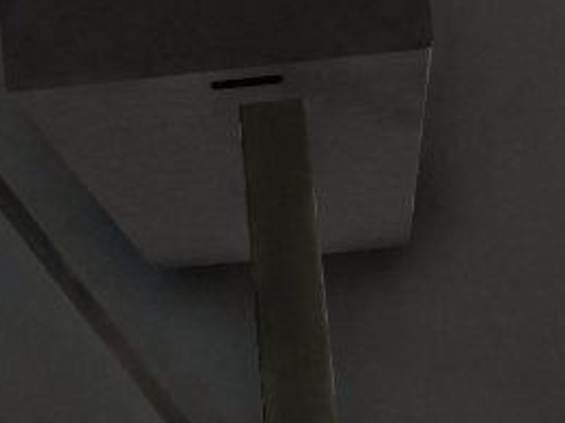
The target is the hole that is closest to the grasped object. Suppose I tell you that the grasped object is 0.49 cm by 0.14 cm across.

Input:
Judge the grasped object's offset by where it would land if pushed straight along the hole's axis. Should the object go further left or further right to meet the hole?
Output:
left
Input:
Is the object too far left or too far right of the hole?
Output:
right
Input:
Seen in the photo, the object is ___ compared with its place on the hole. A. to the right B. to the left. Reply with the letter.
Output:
A
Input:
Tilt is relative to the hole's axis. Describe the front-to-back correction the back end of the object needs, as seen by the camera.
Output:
Leaning away from the camera
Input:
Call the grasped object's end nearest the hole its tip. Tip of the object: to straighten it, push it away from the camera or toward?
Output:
Toward
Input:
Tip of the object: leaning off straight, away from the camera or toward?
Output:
Away
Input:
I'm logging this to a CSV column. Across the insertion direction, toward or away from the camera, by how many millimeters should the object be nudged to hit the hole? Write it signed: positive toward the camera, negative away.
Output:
-4
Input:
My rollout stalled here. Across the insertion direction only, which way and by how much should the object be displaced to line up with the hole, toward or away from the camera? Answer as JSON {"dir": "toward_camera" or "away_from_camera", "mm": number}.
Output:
{"dir": "away_from_camera", "mm": 4}
